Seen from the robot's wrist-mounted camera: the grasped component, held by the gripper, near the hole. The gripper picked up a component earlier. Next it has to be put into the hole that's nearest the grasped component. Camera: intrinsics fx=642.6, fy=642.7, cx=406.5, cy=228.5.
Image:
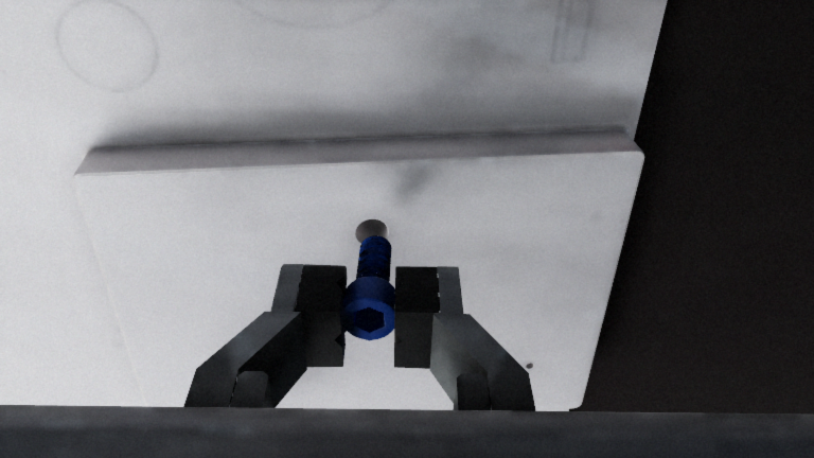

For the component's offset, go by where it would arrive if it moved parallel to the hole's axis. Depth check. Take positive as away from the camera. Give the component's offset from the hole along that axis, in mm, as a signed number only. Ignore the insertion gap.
-4
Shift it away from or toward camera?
Away
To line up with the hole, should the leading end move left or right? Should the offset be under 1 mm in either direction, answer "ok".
ok
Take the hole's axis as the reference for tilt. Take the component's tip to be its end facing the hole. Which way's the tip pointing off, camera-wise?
Away from the camera.
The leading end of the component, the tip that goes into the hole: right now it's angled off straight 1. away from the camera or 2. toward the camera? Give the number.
1
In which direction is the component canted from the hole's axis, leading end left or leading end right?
Right
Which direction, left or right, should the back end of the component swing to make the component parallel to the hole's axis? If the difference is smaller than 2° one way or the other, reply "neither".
Right
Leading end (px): [375, 247]
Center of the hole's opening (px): [372, 233]
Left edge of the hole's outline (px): [355, 235]
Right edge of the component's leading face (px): [391, 246]
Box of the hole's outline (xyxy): [356, 219, 388, 246]
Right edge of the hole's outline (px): [388, 231]
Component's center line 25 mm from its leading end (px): [369, 310]
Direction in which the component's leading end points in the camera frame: [0.01, -0.55, 0.83]
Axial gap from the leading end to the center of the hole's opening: 12 mm
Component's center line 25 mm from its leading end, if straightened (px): [383, 311]
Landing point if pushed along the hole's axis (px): [372, 221]
